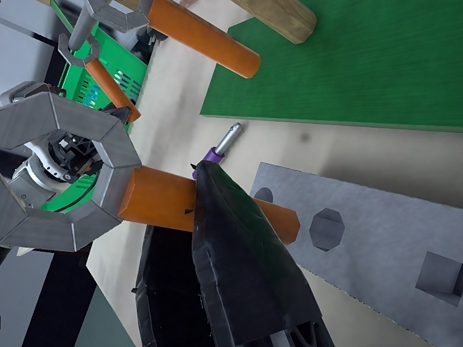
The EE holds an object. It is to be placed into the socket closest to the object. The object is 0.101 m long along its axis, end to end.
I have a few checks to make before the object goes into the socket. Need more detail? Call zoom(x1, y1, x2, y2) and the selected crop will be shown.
zoom(240, 180, 390, 330)
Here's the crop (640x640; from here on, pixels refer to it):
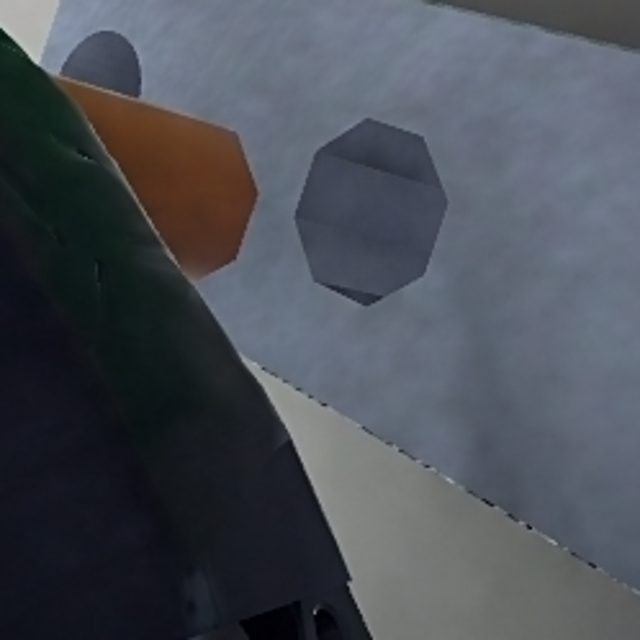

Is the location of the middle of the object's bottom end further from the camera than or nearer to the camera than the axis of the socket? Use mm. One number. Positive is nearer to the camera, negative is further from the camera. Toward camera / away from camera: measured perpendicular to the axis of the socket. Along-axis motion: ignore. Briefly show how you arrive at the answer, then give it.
Leading end at [188, 199], socket at [366, 210]
Gap along the axis ≈ 22.3 mm
Pushed straight in, it lands at [345, 239]
Its miss has a component of 14.4 px further from the camera
Scale that way ≈ 7.88 px/mm
Offset = 14.4 / 7.88 = 1.8 mm
Final answer: -1.8

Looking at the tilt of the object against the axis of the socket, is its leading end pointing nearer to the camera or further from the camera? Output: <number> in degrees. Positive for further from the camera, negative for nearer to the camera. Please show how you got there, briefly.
Leading end at [188, 199]
10 mm back along its center line: [117, 182]
If it were straight, that would be at [107, 179]
The difference has a component of 9.7 px nearer to the camera
At about 7.29 px/mm, that's 9.7 / 7.29 = 1.3 mm
Its rear end leans asin(1.3 / 10) = 7° that way, so its leading end points further from the camera
Final answer: 7

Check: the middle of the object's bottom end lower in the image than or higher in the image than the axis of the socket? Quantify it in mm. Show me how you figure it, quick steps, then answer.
Leading end at [188, 199], socket at [366, 210]
Gap along the axis ≈ 22.3 mm
Pushed straight in, it lands at [345, 239]
Its miss has a component of 33.4 px toward the bottom of the picture
Scale that way ≈ 9.9 px/mm
Offset = 33.4 / 9.9 = 3.4 mm
Final answer: lower, 3.4 mm
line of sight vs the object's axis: 39 degrees
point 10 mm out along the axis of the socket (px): [300, 192]
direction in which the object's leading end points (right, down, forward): [0.73, 0.25, 0.64]
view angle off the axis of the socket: 40 degrees
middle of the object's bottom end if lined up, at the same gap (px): [210, 167]
